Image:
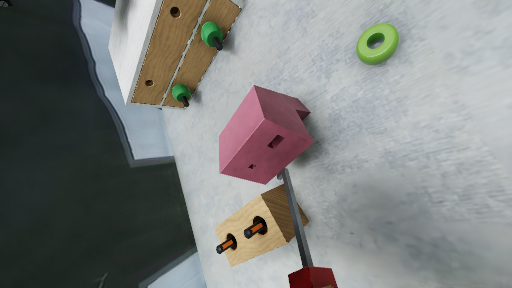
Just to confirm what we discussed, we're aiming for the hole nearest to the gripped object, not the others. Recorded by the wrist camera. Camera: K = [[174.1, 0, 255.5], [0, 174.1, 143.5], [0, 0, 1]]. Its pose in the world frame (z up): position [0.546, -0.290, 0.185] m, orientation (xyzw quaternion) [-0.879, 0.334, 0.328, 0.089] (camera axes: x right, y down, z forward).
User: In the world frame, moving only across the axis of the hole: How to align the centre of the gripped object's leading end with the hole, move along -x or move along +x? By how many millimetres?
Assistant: +x, 1.5 mm
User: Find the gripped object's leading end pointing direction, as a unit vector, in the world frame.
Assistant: [0.00, 0.82, -0.57]
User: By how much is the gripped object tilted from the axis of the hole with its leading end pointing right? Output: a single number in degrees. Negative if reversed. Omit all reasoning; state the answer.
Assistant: 4
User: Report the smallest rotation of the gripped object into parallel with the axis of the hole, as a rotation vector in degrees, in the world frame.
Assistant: [6, 0, 0]
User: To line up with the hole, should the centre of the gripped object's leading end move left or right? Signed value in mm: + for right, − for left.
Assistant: 2.3
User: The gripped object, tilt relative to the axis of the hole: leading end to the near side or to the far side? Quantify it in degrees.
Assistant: Far side, 5°
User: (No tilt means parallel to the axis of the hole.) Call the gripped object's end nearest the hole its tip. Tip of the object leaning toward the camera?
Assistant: No
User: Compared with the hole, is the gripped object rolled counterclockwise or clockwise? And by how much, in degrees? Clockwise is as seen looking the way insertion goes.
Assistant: Unclear from this view: somewhere between 4° clockwise and 25° counterclockwise. A closer look or another angle would help.
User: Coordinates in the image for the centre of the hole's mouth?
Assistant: [275, 142]
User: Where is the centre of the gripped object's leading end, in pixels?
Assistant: [282, 171]
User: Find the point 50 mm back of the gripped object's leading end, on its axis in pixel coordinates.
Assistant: [304, 273]
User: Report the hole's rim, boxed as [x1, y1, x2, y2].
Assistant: [266, 134, 285, 149]
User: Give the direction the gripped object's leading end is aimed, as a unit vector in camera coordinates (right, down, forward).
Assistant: [-0.07, -0.66, 0.75]
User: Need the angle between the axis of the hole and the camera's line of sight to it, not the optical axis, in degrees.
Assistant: 47°
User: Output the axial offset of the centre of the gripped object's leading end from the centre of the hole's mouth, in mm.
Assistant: 25.5 mm
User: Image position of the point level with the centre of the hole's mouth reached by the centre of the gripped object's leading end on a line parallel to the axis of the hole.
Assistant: [272, 142]
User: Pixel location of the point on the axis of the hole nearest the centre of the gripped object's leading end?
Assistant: [285, 171]
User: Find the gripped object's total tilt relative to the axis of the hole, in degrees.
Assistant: 6°
